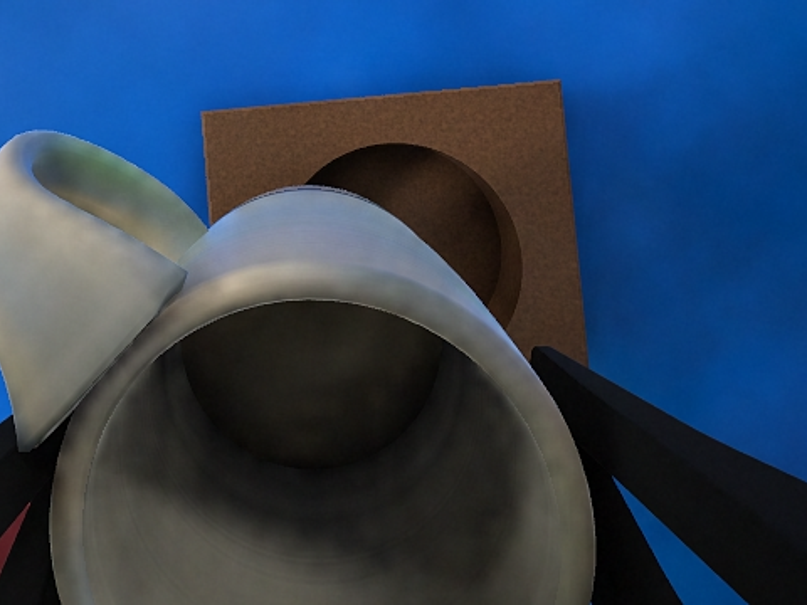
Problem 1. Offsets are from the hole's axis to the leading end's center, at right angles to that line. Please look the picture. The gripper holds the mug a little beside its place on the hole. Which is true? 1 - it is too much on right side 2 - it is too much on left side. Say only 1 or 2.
2
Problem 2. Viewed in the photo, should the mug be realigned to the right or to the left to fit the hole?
Right
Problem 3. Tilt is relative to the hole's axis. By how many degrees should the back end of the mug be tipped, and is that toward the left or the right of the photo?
5°, toward the left.
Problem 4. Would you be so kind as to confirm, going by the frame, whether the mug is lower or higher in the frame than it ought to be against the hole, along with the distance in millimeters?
Lower, 12 mm
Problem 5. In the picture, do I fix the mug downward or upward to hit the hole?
Fix it upward in the picture.
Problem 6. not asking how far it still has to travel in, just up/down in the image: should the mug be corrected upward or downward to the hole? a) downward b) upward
b
